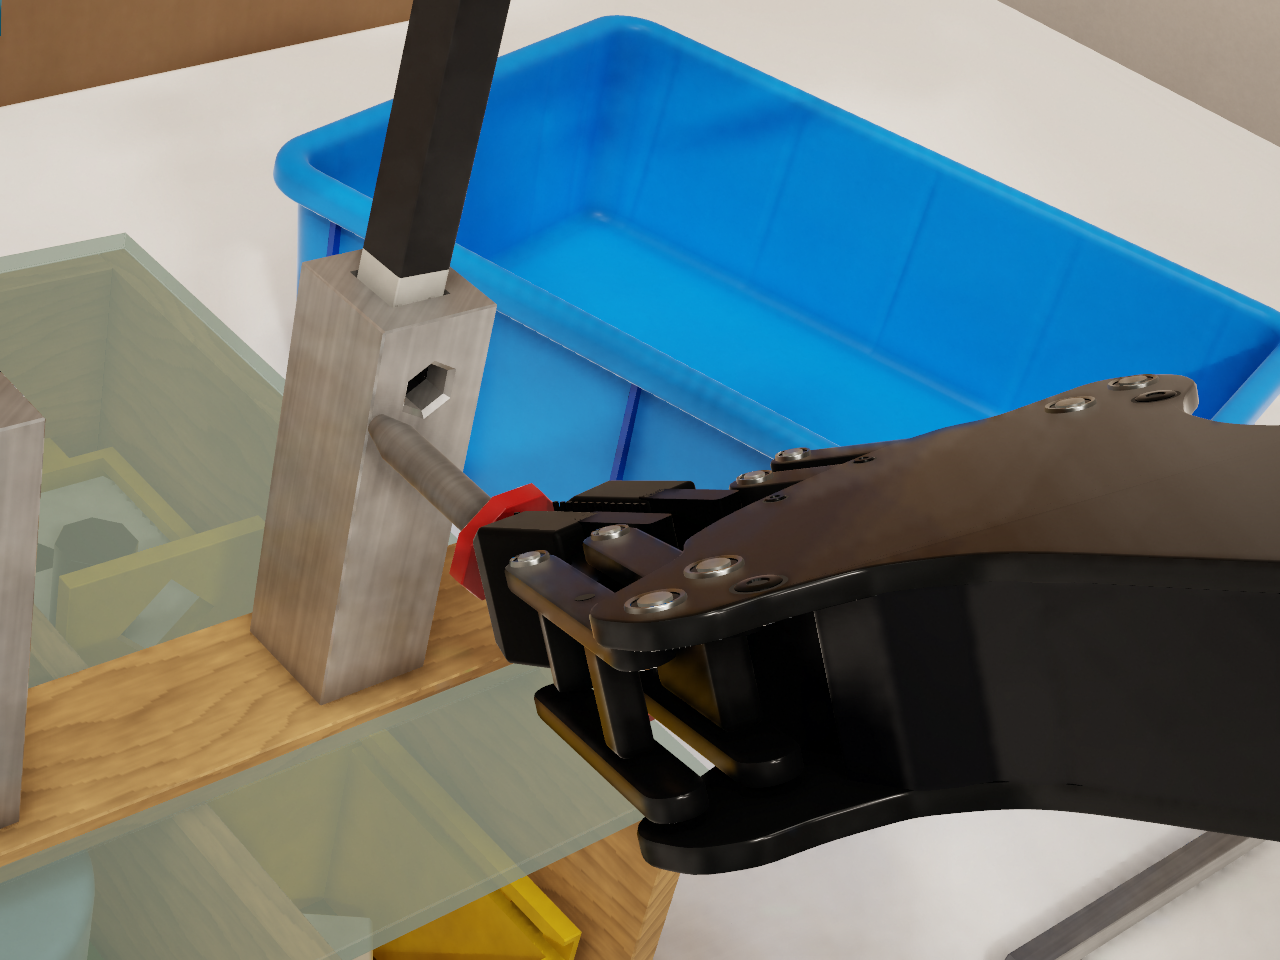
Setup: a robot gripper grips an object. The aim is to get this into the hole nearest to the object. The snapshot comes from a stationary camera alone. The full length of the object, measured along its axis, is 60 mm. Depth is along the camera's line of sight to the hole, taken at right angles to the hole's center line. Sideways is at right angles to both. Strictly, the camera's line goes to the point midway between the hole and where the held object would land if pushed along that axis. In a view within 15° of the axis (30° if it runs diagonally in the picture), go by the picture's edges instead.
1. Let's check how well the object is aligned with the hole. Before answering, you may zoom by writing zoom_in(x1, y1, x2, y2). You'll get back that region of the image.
zoom_in(220, 330, 520, 630)
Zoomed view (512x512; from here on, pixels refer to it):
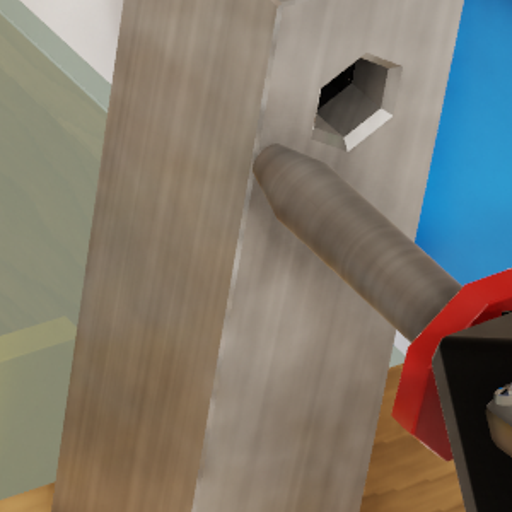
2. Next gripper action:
Swing the object's back end 3° toward the viewer, pivoting on its leading end. Shift the object 0.0083 m toward the top of the picture and 0.0055 m away from the viewer. Then slide it straight in.
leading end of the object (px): [267, 158]
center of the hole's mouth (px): [356, 102]
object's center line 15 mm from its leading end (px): [380, 263]
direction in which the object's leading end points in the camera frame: [-0.66, -0.56, 0.49]
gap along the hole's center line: 0.0014 m
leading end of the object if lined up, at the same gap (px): [366, 110]
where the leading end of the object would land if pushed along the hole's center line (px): [257, 149]
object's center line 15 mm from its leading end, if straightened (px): [378, 259]
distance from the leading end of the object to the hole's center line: 0.0100 m
